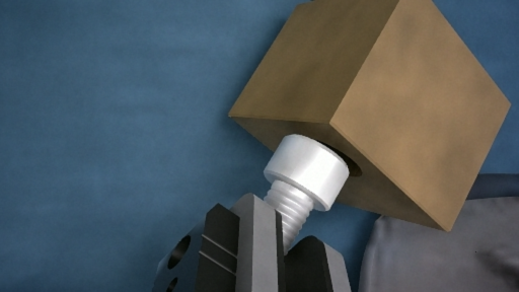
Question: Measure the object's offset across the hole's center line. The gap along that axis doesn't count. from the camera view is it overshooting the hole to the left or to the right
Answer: to the left

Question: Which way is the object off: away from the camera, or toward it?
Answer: toward

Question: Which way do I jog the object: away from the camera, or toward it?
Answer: away
